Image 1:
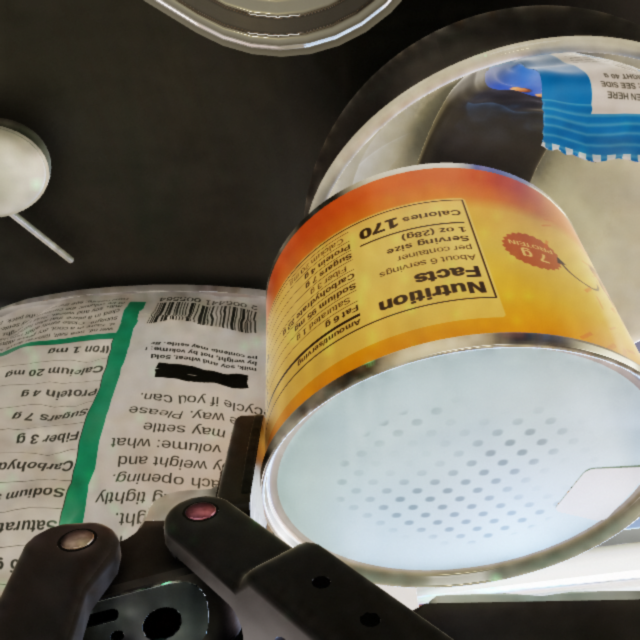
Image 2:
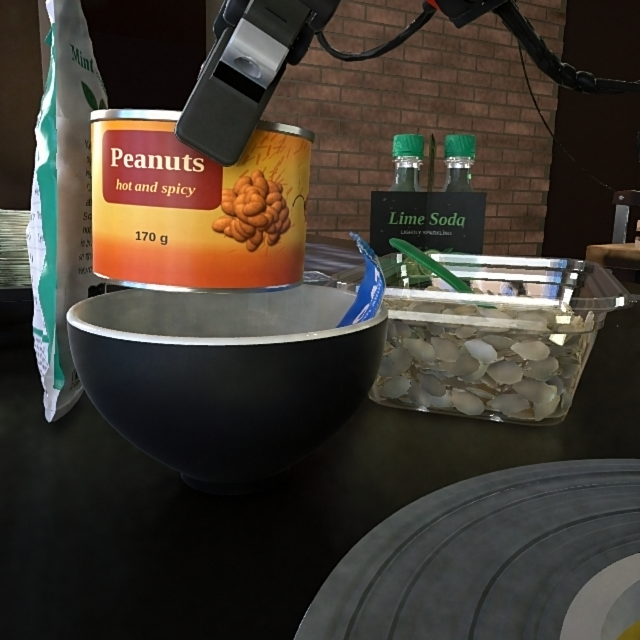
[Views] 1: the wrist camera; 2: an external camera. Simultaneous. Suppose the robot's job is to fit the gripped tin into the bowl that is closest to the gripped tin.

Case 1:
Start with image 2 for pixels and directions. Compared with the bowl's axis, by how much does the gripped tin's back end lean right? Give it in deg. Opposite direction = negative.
3
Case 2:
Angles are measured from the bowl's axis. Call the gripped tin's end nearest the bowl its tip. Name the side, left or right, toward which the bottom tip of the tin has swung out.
left
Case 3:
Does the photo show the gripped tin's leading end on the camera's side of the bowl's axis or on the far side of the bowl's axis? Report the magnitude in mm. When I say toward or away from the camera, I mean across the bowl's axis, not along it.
25.3 mm to the far side
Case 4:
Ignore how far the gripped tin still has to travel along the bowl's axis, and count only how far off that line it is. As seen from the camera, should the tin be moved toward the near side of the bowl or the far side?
near
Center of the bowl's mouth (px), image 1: (521, 253)
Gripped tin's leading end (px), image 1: (422, 300)
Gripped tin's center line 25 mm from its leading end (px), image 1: (438, 368)
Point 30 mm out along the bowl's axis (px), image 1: (551, 336)
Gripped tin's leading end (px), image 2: (201, 276)
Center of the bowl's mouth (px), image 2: (233, 303)
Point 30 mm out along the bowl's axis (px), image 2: (232, 222)
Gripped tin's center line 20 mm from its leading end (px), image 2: (202, 227)
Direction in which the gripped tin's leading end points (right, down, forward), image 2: [-0.07, 0.98, 0.20]
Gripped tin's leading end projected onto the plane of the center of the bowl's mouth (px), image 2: (201, 292)
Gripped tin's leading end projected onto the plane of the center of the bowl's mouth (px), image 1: (419, 282)
